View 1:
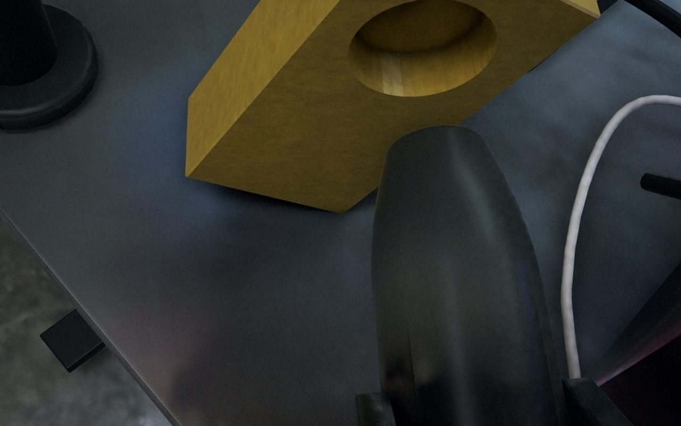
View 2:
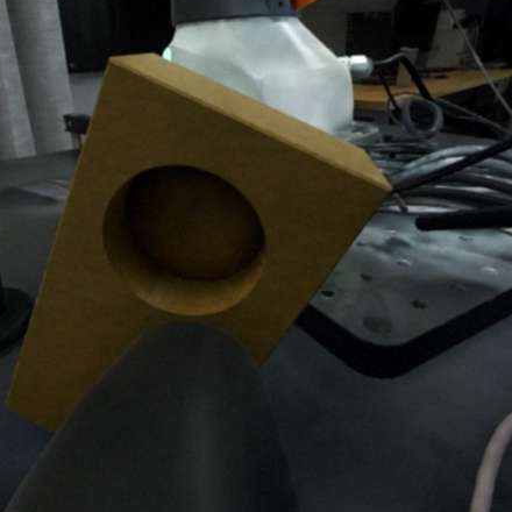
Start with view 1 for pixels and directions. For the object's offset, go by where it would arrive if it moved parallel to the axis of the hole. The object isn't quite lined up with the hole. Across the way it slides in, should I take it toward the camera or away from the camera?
toward
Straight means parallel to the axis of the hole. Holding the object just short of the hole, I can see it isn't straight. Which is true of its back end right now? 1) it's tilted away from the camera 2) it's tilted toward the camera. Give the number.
1
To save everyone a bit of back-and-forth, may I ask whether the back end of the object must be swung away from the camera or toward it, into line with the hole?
Toward
